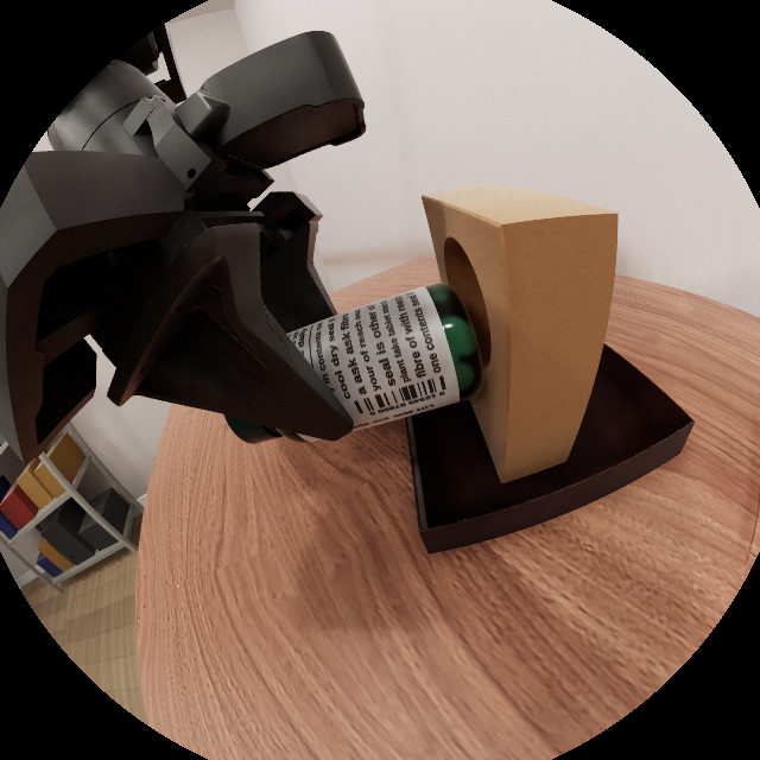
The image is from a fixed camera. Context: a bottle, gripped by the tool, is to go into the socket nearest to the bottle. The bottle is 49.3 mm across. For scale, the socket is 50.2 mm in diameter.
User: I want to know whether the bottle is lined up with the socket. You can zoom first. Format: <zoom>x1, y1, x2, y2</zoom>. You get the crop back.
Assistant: <zoom>230, 150, 550, 470</zoom>
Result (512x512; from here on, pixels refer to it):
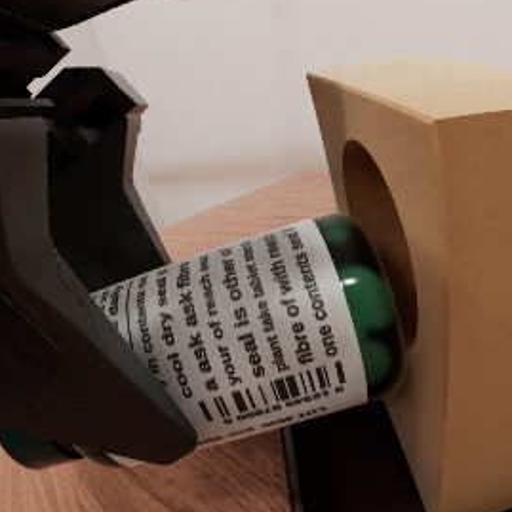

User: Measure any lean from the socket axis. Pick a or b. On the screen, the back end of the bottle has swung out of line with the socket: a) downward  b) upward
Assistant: a

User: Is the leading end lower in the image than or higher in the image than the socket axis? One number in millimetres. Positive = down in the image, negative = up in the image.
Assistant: +13

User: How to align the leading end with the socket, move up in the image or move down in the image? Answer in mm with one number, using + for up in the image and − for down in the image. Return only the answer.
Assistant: +13

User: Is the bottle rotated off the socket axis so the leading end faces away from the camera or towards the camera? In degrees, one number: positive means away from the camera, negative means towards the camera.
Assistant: -1

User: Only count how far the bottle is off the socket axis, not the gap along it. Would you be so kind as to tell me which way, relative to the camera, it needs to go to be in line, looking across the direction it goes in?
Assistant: Toward the camera
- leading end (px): [377, 299]
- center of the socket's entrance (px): [376, 245]
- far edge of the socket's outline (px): [359, 255]
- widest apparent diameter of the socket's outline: 218 px
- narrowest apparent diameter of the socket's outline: 50 px
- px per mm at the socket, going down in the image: 4.3
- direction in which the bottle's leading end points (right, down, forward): [0.95, -0.28, -0.15]

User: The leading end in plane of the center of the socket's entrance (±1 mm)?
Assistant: yes
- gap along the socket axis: 1 mm
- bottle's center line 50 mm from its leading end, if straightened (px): [192, 350]
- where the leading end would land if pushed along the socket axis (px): [380, 298]
